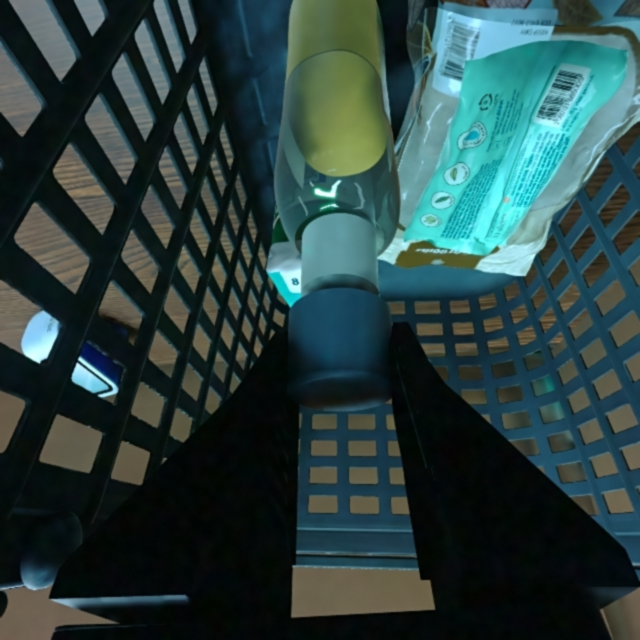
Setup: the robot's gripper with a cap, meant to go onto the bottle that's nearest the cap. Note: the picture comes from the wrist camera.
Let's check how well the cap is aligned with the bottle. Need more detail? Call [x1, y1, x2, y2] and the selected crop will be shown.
[220, 210, 470, 460]
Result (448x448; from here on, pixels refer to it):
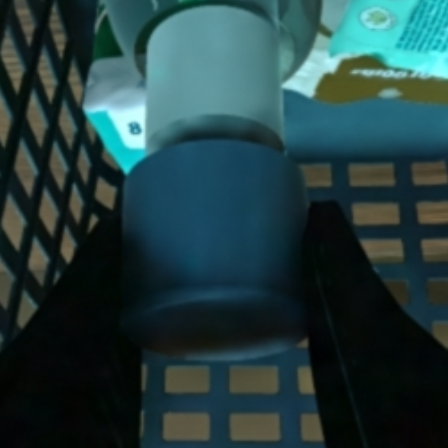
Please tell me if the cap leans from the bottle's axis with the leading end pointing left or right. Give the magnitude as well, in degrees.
1° left
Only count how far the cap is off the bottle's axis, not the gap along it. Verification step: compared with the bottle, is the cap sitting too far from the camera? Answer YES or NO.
NO
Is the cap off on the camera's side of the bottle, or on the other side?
the camera's side
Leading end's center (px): [214, 191]
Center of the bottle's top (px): [214, 159]
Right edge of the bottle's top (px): [285, 158]
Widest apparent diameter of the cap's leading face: 182 px
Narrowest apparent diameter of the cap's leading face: 93 px
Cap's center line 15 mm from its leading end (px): [216, 268]
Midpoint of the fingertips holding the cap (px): [217, 235]
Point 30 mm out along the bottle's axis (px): [215, 312]
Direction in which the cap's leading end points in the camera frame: [0.00, -0.87, 0.50]
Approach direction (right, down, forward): [0.02, -0.88, 0.48]
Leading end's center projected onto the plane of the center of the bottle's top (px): [214, 149]
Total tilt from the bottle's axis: 2°
